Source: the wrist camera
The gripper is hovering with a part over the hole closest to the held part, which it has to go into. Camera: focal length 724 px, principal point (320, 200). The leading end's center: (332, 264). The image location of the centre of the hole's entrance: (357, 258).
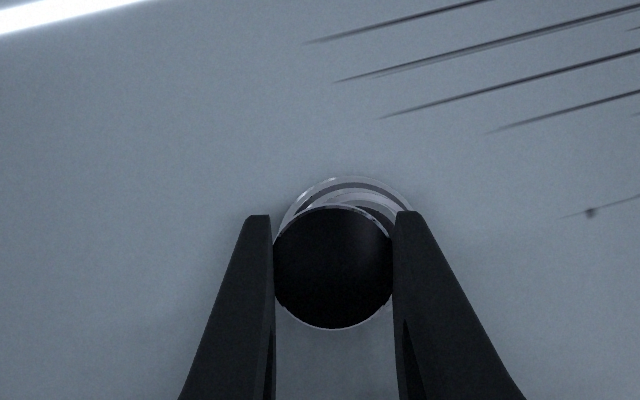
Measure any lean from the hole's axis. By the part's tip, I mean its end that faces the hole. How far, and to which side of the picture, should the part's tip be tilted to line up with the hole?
6° to the left

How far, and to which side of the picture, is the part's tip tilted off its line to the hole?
6° to the right

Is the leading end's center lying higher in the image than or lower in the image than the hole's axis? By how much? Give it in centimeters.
Higher, 0.5 cm
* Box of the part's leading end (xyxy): [269, 202, 395, 324]
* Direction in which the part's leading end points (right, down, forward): [-0.02, -0.18, 0.98]
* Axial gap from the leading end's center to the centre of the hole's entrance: 2.2 cm
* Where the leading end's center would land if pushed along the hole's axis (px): (314, 234)
